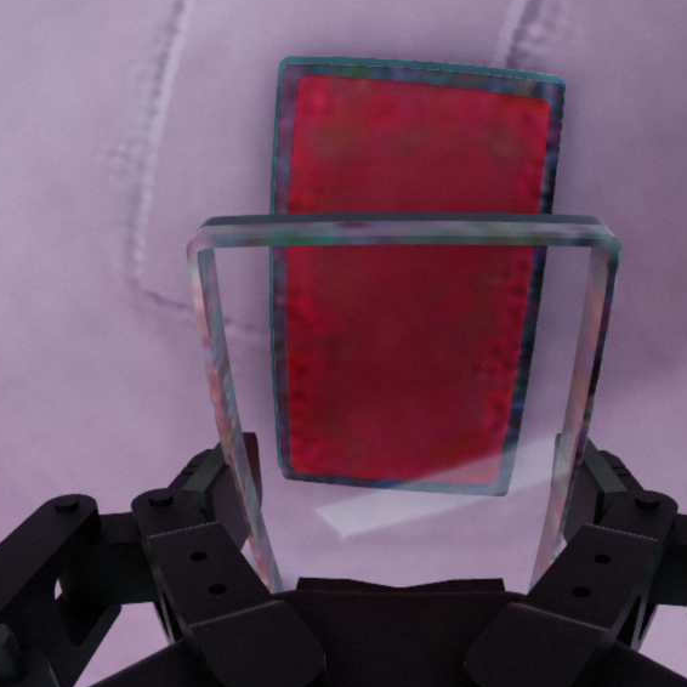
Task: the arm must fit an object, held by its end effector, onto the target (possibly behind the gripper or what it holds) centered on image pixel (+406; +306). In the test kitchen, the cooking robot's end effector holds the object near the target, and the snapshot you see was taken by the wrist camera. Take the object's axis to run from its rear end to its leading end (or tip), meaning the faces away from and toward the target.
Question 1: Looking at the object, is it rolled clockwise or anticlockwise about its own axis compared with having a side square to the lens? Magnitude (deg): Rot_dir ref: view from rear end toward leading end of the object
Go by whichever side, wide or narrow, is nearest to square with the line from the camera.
anticlockwise, 1 deg

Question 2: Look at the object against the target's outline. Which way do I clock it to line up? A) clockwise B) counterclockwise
A

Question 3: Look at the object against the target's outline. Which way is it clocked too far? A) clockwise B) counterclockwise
B

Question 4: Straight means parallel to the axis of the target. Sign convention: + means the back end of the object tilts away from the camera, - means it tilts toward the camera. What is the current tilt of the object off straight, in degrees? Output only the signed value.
+9

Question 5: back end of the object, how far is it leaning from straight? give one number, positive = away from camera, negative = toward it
+9°

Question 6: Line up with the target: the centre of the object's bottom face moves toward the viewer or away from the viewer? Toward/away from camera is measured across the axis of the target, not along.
toward

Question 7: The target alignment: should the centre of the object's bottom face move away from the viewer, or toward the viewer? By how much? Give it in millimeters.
toward, 30.8 mm
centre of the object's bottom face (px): (402, 476)
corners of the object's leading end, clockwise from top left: (192, 217), (608, 216), (529, 615), (282, 616)
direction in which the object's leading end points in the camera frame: [-0.03, -0.51, 0.86]
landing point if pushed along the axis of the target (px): (403, 409)
